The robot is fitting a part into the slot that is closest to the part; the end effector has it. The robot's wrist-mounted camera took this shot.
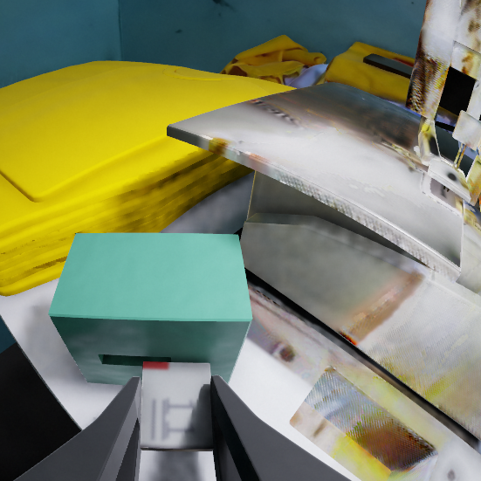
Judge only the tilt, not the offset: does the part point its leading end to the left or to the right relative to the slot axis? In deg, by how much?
0 deg
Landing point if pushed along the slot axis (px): (176, 364)
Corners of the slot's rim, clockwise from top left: (97, 354), (171, 357), (171, 367), (102, 364)
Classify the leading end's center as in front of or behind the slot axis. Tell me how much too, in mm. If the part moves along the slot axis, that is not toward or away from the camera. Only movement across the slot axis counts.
Behind, 0.5 mm
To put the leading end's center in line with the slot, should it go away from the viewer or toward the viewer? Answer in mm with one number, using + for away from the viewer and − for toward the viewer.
-0.5
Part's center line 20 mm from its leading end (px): (175, 415)
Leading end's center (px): (176, 365)
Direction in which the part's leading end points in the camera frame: [0.03, -0.78, 0.62]
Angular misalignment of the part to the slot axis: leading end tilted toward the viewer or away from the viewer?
Toward
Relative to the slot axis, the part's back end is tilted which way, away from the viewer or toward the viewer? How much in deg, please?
Away, 3 deg
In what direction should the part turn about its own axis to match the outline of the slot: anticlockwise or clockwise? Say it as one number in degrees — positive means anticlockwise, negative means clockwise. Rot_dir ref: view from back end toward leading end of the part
+1
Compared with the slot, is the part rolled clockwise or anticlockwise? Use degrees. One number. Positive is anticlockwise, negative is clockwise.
-1
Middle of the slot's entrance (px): (135, 361)
